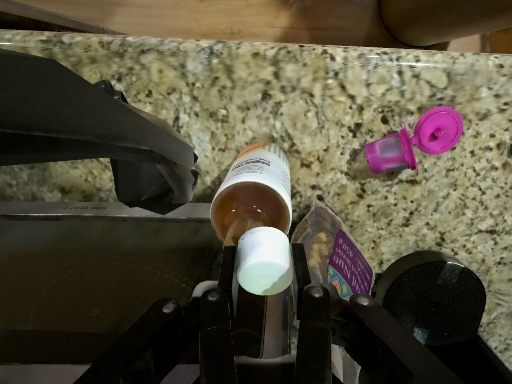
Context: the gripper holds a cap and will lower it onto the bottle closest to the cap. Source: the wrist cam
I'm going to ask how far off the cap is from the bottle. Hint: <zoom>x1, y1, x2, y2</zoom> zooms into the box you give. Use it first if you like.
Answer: <zoom>190, 180, 340, 330</zoom>
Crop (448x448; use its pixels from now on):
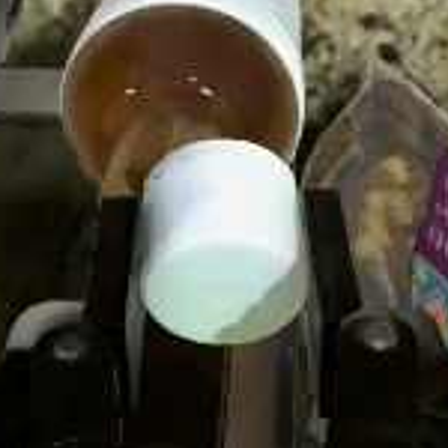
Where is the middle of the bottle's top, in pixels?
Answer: (157, 212)
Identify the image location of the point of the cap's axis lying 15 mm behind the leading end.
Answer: (220, 255)
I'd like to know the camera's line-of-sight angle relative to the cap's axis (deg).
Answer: 46.1°
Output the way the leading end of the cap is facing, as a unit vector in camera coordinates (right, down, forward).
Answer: [0.01, -0.60, 0.80]
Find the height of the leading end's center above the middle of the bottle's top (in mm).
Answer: 9.0 mm
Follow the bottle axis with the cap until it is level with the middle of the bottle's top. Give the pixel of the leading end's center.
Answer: (221, 175)
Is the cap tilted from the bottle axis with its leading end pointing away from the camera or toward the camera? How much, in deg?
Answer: Toward, 17.5°
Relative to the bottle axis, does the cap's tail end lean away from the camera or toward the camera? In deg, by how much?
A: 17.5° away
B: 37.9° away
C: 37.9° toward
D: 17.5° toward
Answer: A
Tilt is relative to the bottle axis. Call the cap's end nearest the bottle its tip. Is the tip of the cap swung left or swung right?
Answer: It's swung left.
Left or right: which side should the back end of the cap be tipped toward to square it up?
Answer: Left
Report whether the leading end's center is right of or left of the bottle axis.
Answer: Right
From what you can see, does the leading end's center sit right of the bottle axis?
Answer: Yes
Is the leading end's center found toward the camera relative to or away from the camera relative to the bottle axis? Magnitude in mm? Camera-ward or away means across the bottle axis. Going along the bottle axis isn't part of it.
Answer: Toward, 11.1 mm
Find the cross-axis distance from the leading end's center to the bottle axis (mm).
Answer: 16.1 mm
